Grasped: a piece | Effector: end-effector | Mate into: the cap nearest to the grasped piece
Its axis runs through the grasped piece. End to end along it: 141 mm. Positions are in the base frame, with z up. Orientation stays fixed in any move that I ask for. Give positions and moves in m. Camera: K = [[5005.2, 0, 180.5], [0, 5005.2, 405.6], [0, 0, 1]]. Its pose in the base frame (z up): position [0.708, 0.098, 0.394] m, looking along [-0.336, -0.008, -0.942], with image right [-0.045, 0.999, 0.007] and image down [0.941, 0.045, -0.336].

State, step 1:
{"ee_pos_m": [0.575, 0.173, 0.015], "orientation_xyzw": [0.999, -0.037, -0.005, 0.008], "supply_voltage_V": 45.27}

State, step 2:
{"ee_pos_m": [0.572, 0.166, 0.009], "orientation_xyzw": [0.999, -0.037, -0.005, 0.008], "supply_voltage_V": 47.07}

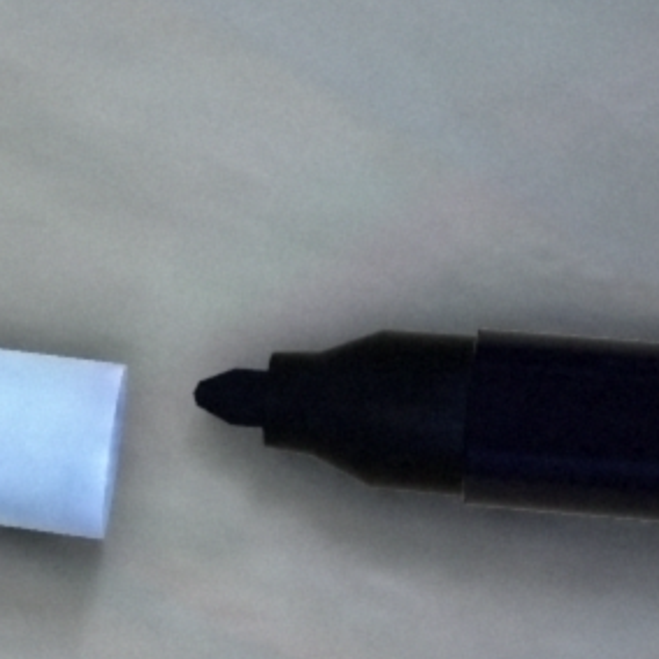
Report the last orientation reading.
[0.999, -0.037, -0.005, 0.008]

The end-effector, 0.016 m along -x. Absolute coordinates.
[0.556, 0.166, 0.009]
